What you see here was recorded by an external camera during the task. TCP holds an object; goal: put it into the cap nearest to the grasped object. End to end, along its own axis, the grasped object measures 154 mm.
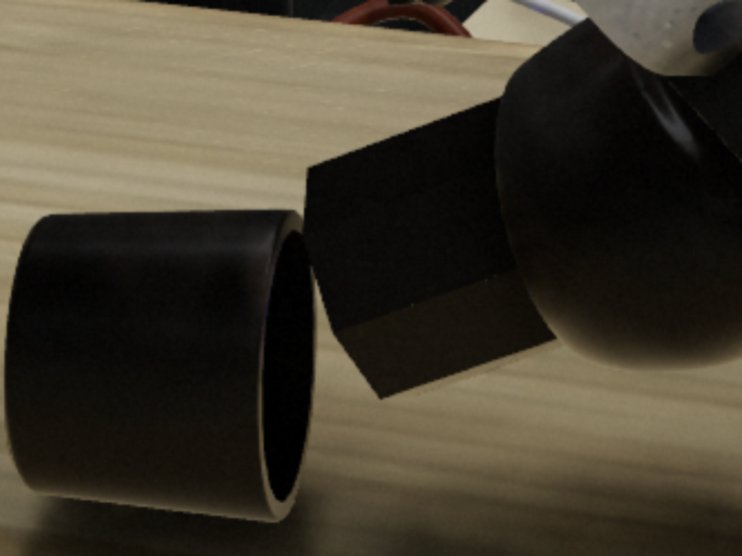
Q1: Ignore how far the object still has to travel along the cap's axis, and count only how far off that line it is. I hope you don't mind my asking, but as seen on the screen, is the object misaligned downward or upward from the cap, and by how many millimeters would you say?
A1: Upward, 8.7 mm
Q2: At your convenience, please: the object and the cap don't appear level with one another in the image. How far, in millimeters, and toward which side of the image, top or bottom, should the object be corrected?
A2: Toward the bottom, 8.7 mm
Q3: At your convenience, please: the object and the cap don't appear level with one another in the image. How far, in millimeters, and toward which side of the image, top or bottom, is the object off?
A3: Toward the top, 8.7 mm
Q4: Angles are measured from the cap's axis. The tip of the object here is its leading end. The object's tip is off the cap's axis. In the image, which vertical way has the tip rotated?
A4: Down
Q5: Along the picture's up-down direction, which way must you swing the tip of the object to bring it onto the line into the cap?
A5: Upward
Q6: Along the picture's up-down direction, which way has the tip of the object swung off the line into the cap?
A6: Downward
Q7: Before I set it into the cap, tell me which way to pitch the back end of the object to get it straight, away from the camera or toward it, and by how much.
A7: Away from the camera by 12°
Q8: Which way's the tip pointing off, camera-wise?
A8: Away from the camera.
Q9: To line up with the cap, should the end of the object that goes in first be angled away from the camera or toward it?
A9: toward
